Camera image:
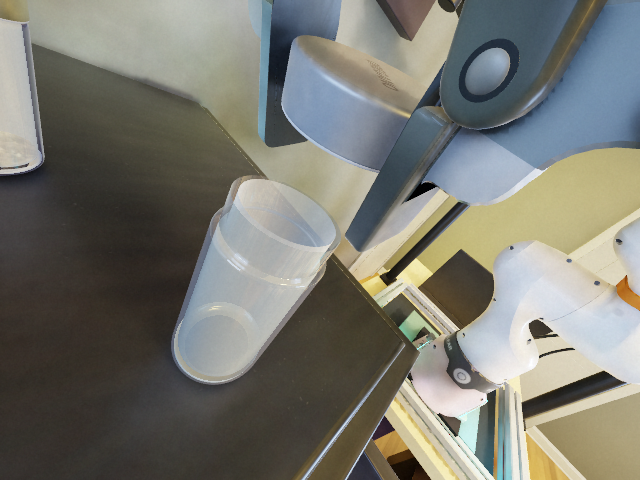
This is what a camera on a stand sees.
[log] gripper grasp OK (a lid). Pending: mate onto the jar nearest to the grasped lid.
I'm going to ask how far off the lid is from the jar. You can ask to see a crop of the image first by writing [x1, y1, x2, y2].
[150, 20, 480, 350]
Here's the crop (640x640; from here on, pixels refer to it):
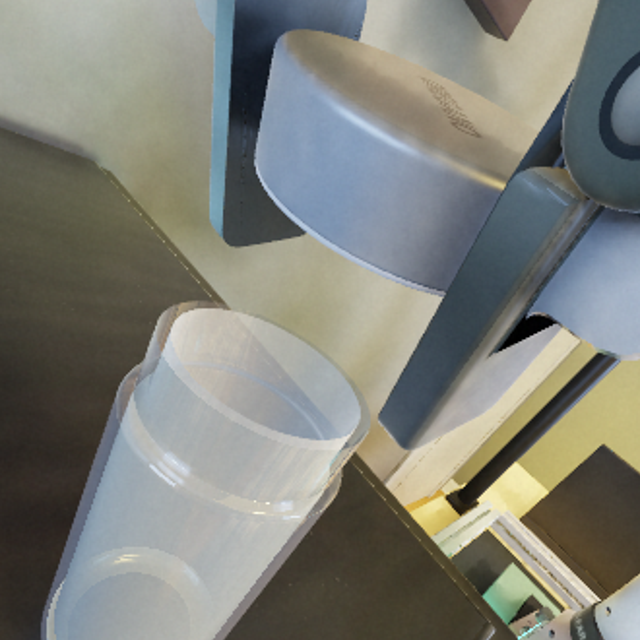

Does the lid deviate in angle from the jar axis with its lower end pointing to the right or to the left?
Right

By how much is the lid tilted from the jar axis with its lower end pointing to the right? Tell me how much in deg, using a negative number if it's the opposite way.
8

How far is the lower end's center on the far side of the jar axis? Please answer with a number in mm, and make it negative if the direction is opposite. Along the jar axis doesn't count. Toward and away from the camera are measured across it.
6.3

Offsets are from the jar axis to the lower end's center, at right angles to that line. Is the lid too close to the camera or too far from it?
Too far

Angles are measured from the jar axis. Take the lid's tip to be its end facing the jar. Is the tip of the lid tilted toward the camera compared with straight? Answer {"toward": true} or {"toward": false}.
{"toward": false}

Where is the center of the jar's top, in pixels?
(246, 419)

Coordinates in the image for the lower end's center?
(400, 209)

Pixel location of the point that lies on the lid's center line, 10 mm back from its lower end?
(432, 137)

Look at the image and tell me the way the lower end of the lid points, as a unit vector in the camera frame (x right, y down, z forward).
[-0.32, 0.61, 0.72]

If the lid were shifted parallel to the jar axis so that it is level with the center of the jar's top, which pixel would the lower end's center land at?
(276, 415)

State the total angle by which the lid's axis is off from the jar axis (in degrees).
18
